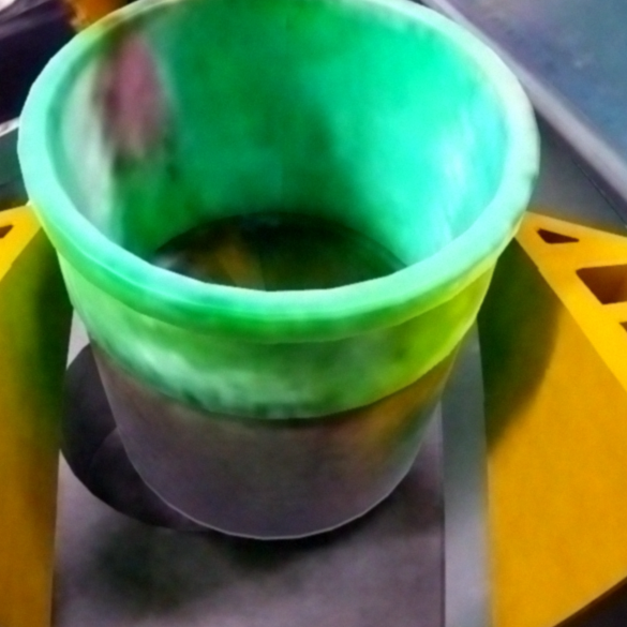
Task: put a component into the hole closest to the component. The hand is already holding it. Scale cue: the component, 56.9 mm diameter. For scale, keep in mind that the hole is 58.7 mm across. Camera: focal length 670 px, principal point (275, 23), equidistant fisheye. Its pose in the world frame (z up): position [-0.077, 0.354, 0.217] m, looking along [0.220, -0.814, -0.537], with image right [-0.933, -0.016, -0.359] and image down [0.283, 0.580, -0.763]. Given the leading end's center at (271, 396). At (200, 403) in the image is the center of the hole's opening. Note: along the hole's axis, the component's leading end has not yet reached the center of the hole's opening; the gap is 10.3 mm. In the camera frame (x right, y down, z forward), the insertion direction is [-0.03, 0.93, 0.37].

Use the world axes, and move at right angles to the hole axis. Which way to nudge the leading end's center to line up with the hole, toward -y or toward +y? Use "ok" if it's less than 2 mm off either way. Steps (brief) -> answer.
Move to the right ≈ -13.7 mm, along [-0.92, -0.07, -0.40]
Move away from the viewer ≈ 6.0 mm, along [0.16, -0.97, -0.20]
y: -13.7 × -0.07 + 6.0 × -0.97 = -4.9 mm
=> -y
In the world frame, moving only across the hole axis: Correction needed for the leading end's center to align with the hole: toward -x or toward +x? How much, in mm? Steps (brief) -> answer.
Move to the right ≈ -13.7 mm, along [-0.92, -0.07, -0.40]
Move away from the viewer ≈ 6.0 mm, along [0.16, -0.97, -0.20]
x: -13.7 × -0.92 + 6.0 × 0.16 = 13.6 mm
=> 13.6 mm +x
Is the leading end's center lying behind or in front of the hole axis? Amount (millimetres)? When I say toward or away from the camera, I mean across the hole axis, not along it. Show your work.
Leading end at (271, 396), hole at (200, 403)
Gap along the axis ≈ 10.3 mm
Pushed straight in, it lands at (270, 426)
Its miss has a component of 23.6 px toward the viewer
Scale that way ≈ 3.96 px/mm
Offset = 23.6 / 3.96 = 6.0 mm
=> 6.0 mm in front
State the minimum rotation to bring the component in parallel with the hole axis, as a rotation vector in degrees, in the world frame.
[9, -1, 4]
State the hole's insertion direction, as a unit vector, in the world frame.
[0.37, 0.24, -0.90]
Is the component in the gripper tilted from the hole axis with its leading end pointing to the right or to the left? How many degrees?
1° right
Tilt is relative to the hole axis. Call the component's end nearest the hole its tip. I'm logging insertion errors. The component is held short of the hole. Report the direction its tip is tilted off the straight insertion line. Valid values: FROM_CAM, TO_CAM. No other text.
FROM_CAM
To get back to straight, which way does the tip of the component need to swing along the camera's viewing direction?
Toward the camera
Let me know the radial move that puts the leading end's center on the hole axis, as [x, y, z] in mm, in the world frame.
[13.5, -4.9, 4.3]
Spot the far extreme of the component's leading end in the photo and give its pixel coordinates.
(264, 277)
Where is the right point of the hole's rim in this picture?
(347, 399)
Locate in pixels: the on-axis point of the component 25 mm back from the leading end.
(274, 327)
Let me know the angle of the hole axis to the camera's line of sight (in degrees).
36
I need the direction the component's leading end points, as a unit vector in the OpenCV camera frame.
[-0.02, 0.85, 0.53]
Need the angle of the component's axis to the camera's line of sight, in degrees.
26
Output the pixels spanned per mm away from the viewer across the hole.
3.9
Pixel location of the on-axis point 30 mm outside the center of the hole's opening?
(192, 302)
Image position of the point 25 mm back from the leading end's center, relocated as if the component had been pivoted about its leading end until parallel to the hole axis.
(275, 305)
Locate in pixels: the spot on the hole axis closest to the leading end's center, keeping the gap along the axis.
(197, 373)
